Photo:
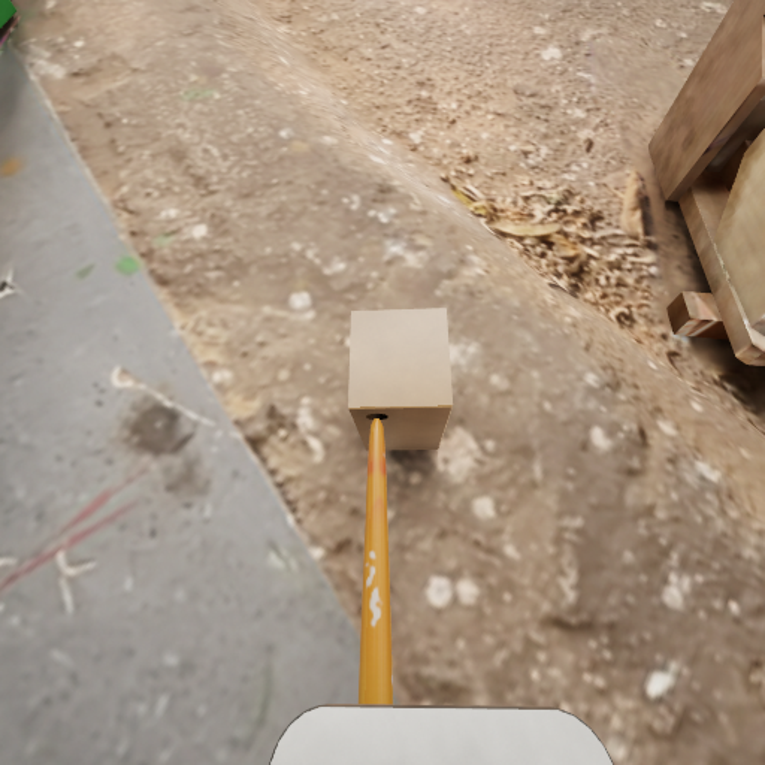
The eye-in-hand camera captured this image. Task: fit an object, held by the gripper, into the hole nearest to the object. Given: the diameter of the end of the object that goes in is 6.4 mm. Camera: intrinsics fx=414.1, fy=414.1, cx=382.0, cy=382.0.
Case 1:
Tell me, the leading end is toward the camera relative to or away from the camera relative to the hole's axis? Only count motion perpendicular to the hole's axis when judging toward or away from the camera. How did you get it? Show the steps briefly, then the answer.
Leading end at (376, 419), hole at (377, 416)
Gap along the axis ≈ 3.2 mm
Pushed straight in, it lands at (377, 410)
Its miss has a component of 6.3 px toward the camera
Scale that way ≈ 0.79 px/mm
Offset = 6.3 / 0.79 = 8.0 mm
Final answer: Toward
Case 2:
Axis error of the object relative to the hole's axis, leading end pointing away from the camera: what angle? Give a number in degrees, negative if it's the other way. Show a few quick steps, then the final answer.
If it were straight, the object would be seen about 73° from end-on
It's seen about 73° from end-on
Its back end leans 73 - 73 = 0°
Final answer: 0
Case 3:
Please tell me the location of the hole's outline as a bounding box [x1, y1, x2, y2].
[365, 413, 388, 420]
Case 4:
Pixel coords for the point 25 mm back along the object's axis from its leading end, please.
(376, 489)
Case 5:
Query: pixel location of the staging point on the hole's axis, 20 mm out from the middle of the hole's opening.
(377, 469)
